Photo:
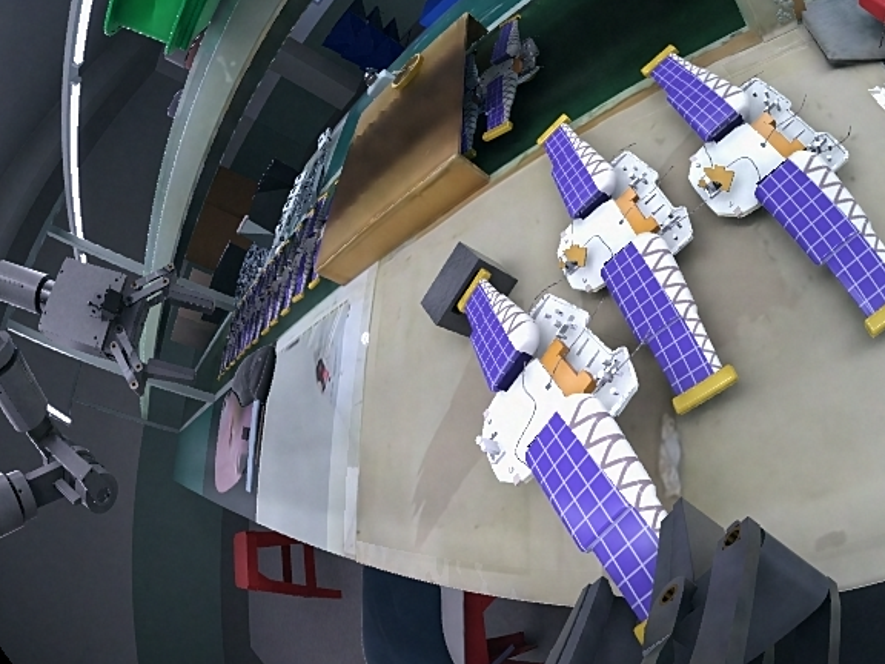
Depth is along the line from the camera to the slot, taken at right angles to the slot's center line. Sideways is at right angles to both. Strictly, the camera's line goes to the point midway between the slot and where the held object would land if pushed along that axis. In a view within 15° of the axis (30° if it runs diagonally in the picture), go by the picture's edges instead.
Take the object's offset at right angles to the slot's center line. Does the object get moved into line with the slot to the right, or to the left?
left
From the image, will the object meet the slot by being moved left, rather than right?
Yes
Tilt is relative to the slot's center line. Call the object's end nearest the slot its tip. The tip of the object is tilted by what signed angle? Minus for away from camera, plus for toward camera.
-12°
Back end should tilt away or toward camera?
away
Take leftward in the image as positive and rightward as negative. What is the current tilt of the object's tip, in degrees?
-5°
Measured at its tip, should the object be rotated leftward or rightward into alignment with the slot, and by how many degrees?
Leftward, 5°
